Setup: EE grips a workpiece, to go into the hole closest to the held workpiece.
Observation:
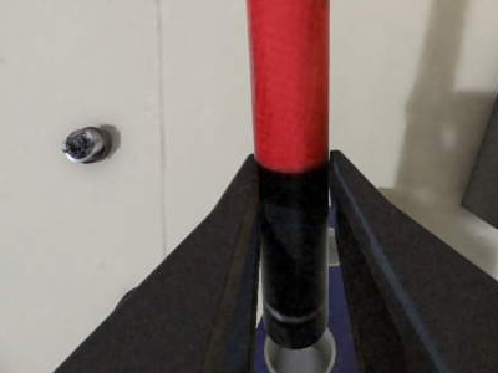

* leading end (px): [295, 320]
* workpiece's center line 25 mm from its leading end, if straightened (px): [295, 262]
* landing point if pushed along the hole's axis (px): [295, 352]
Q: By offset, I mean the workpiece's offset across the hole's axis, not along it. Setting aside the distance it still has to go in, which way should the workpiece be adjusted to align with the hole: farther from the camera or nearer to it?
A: Farther
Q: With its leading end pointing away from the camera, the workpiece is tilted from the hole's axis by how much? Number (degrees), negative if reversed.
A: 0
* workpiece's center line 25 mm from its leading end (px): [294, 261]
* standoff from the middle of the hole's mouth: 15.1 mm
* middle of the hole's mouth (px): [299, 347]
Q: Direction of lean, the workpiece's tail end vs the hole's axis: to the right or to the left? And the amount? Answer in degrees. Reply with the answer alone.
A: left, 1°
